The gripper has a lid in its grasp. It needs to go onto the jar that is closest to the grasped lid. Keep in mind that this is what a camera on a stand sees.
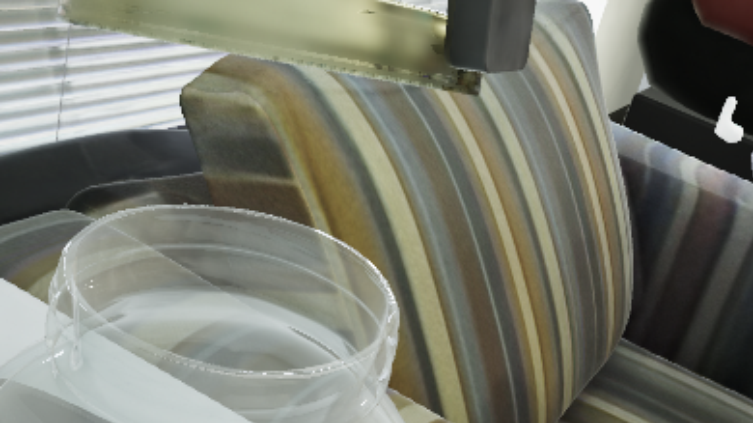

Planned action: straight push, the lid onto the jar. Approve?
No. Swing the lid's upper end 4° right and 17° to the near side, pivoting on its lower end. Then guide it straight on.
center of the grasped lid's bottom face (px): [278, 60]
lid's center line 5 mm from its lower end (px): [282, 28]
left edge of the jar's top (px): [62, 245]
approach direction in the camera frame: [-0.28, 0.85, 0.44]
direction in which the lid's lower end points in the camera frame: [-0.17, 0.97, 0.18]
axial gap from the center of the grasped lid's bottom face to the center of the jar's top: 40.6 mm
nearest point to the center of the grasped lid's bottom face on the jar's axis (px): [283, 62]
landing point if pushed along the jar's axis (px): [235, 276]
